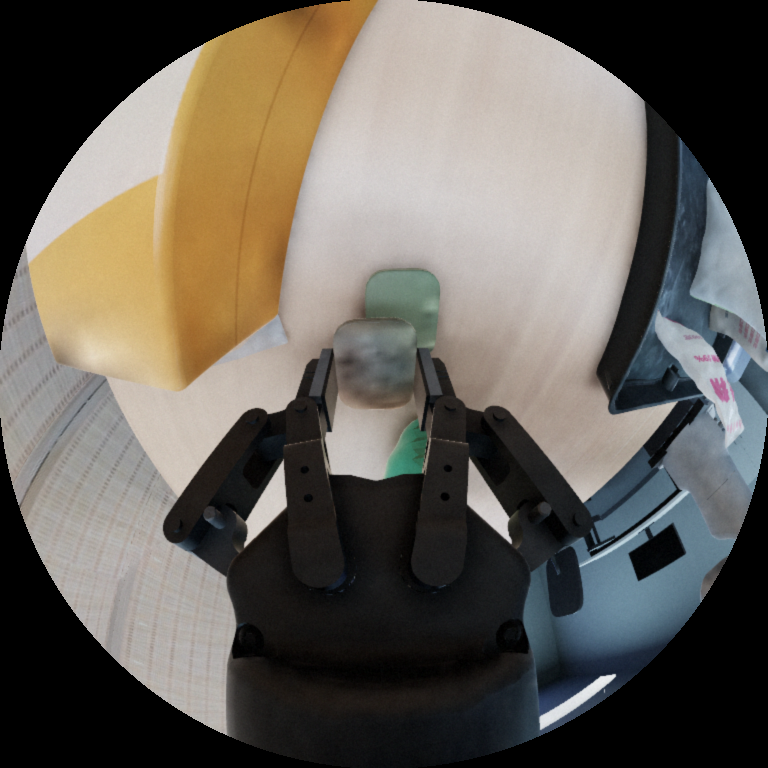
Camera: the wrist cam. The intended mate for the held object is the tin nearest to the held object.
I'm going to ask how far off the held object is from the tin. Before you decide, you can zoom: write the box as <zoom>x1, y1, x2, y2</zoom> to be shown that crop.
<zoom>290, 180, 520, 410</zoom>
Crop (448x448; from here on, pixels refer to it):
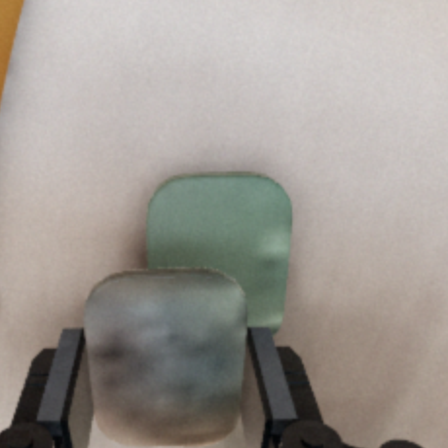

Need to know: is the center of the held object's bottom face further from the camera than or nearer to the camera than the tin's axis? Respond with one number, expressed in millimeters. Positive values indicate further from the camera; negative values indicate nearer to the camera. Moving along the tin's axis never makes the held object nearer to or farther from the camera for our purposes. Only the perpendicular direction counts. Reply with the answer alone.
14.4

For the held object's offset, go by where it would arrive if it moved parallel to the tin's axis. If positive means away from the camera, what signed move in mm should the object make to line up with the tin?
-14.4 mm
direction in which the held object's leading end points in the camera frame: [-0.03, -0.61, 0.79]

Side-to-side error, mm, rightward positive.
-17.3 mm

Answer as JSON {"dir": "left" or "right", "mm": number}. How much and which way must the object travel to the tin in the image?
{"dir": "right", "mm": 17.3}

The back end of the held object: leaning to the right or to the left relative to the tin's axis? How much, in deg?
left, 1°
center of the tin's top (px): [219, 269]
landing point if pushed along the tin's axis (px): [164, 322]
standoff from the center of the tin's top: 20.6 mm
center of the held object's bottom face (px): [165, 362]
